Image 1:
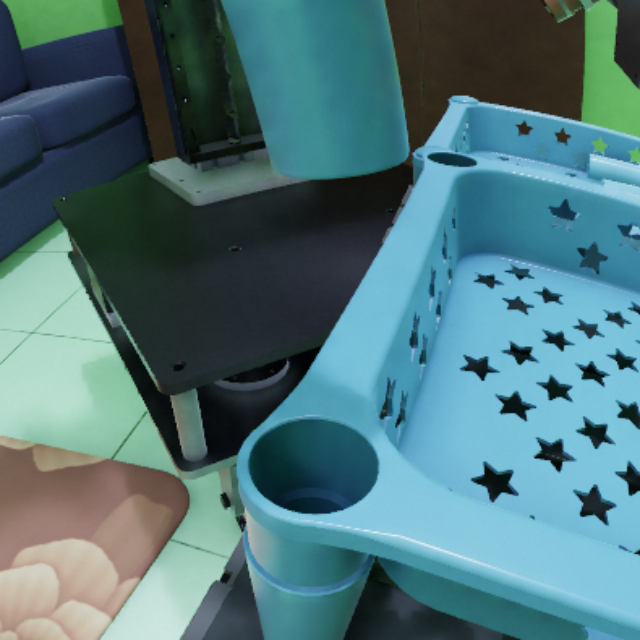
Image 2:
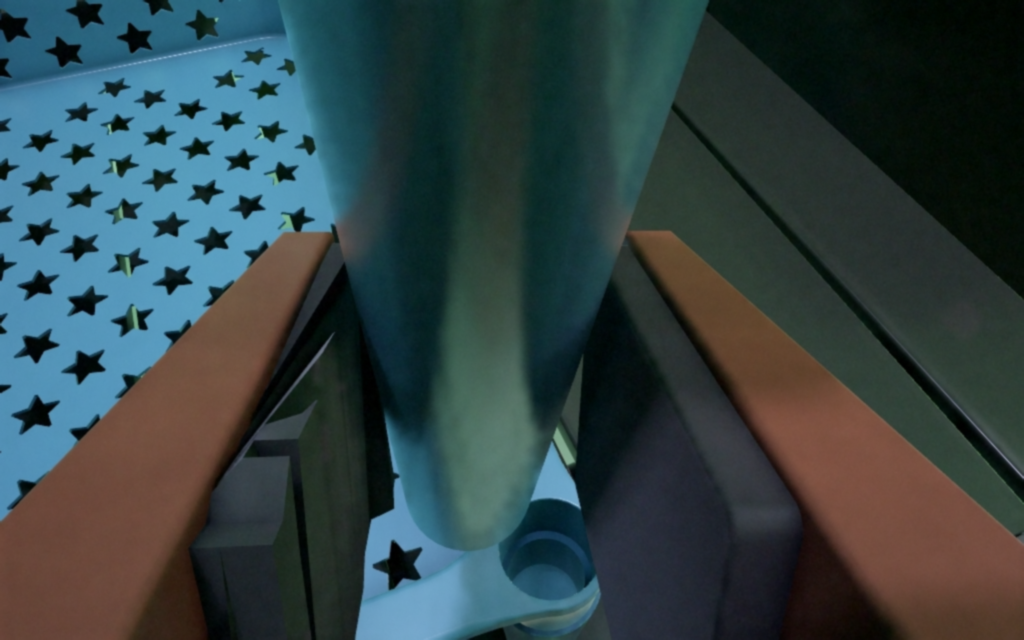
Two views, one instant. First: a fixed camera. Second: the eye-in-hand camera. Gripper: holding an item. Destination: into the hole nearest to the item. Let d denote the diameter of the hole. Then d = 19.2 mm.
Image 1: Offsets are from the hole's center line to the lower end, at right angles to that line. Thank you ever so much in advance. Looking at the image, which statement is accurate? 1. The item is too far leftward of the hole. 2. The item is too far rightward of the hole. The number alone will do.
2

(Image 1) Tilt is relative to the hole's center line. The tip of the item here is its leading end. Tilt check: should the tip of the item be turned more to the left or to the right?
left

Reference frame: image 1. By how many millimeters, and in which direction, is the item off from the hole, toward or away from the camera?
14.0 mm away from the camera
